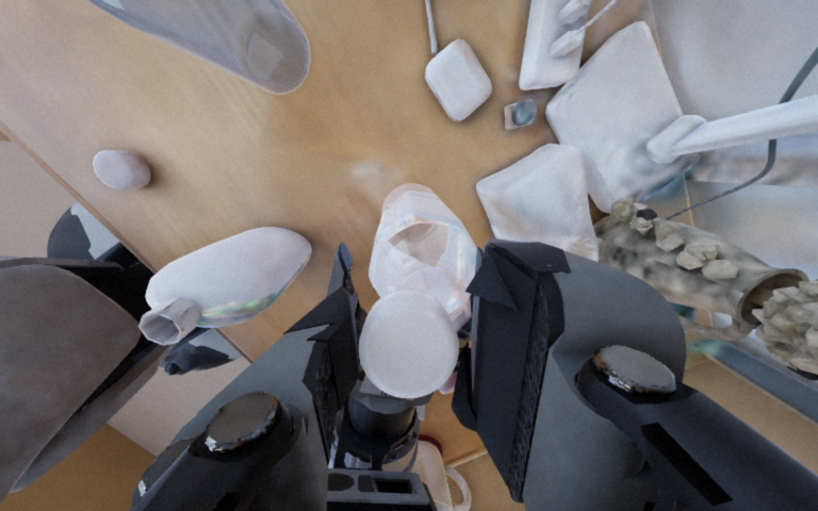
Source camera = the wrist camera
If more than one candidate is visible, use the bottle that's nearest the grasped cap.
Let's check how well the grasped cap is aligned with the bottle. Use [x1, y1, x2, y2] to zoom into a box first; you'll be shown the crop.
[270, 240, 510, 480]
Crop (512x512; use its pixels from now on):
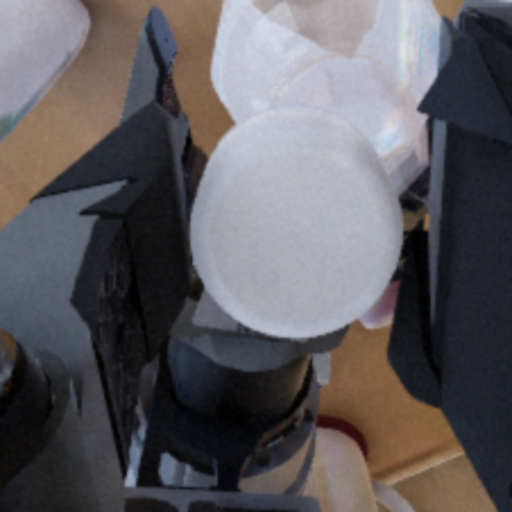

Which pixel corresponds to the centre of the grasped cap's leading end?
[294, 193]

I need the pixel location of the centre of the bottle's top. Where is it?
[365, 152]

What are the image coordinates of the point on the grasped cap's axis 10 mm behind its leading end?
[295, 217]

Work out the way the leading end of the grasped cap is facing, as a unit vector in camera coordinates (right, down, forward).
[-0.03, -0.05, 1.00]

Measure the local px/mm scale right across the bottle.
5.5

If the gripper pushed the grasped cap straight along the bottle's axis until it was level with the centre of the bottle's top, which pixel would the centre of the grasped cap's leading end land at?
[292, 157]

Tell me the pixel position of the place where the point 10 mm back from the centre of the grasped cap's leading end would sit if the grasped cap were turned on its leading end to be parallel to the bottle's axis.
[296, 236]

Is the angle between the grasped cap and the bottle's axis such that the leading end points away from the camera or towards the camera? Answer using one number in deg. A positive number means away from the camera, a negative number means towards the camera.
18

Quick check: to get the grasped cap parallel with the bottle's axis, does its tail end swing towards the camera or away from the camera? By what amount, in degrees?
18° away

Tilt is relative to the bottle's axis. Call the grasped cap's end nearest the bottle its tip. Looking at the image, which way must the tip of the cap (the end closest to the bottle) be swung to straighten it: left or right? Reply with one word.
right

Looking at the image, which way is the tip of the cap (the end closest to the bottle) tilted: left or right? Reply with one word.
left
